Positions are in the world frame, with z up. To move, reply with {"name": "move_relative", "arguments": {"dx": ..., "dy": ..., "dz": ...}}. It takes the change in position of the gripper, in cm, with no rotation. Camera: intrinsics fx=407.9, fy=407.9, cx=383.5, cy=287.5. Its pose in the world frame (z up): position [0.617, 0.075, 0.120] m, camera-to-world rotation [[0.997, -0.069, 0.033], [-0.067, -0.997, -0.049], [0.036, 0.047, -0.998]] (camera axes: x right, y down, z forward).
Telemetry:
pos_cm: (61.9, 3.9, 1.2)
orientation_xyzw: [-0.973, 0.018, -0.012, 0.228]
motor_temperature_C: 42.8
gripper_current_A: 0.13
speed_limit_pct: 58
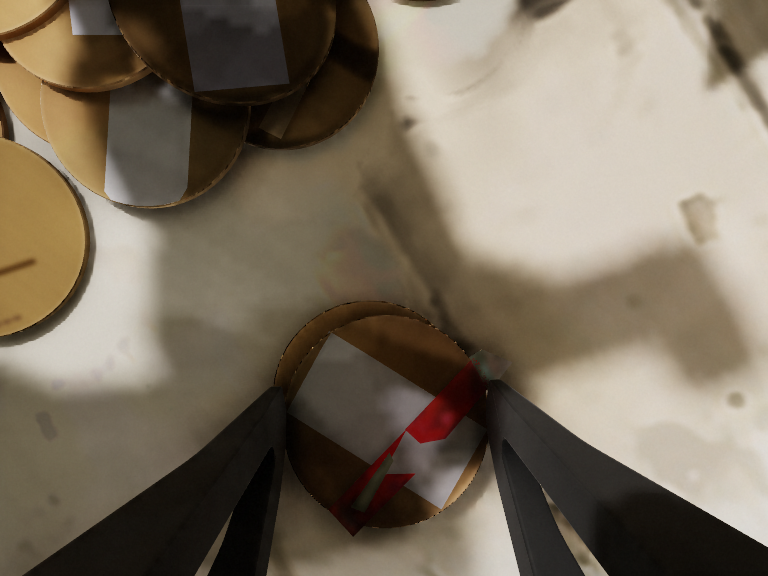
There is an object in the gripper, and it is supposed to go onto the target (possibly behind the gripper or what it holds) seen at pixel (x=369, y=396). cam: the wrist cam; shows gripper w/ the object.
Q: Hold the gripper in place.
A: {"name": "move_relative", "arguments": {"dx": 0.0, "dy": 0.0, "dz": 0.0}}
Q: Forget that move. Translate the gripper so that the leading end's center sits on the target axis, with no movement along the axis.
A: {"name": "move_relative", "arguments": {"dx": -0.4, "dy": 0.4, "dz": 0.0}}
